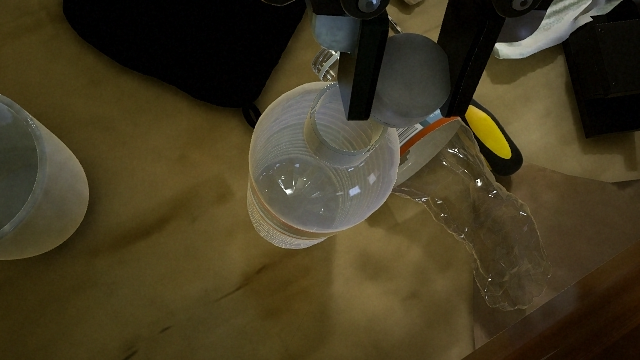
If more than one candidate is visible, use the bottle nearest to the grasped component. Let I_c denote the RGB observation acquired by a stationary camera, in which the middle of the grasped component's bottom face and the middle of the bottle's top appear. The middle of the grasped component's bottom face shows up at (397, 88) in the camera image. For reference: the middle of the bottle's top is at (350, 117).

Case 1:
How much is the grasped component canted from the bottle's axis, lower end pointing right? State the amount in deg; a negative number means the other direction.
+1
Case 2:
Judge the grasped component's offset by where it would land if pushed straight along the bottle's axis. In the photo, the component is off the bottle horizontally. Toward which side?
The right side
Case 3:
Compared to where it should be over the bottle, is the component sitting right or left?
right
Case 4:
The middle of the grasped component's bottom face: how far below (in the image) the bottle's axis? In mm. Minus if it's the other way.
-9.0
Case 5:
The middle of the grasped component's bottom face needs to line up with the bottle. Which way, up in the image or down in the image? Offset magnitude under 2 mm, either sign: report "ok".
down
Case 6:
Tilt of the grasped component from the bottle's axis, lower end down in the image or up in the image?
up
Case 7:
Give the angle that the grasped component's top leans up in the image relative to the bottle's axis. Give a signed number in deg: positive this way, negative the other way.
-5
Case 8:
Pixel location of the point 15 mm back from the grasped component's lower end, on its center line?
(411, 74)
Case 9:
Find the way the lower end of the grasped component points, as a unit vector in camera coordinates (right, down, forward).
[-0.12, 0.10, 0.99]
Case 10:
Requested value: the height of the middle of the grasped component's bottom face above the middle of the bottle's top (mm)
3.5 mm
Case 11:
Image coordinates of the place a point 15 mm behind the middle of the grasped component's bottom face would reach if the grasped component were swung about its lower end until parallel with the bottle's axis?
(412, 69)
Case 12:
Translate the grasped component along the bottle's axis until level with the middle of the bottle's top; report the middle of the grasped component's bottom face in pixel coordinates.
(393, 92)
